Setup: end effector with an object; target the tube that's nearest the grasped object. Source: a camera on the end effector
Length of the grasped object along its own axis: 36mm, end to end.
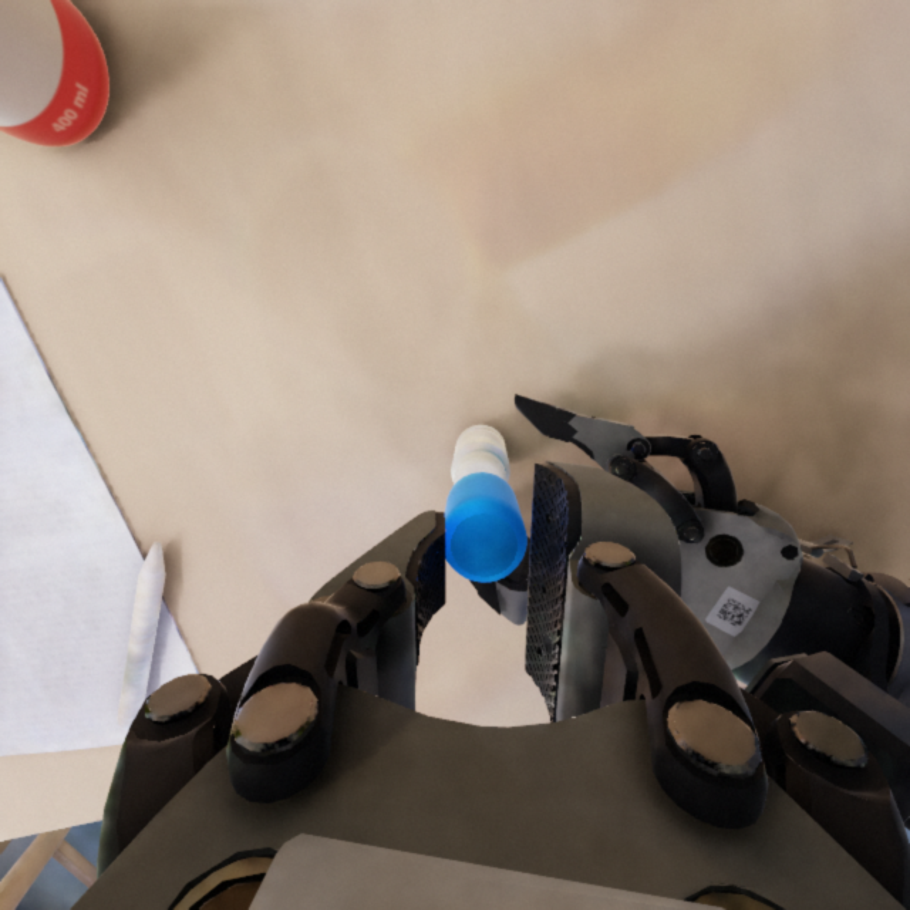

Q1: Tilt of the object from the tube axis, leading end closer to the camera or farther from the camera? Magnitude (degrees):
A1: Farther, 4°
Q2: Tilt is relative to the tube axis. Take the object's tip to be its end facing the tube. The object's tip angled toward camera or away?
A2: away
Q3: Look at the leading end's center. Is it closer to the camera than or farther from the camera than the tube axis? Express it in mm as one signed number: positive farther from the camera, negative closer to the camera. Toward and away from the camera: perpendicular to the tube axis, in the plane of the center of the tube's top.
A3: -1
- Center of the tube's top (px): (480, 484)
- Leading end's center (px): (481, 506)
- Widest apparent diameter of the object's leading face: 71 px
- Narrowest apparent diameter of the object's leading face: 67 px
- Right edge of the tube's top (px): (508, 484)
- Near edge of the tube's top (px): (480, 458)
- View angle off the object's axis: 17°
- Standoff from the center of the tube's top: 25 mm
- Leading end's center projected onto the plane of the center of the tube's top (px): (481, 483)
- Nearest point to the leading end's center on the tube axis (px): (480, 507)
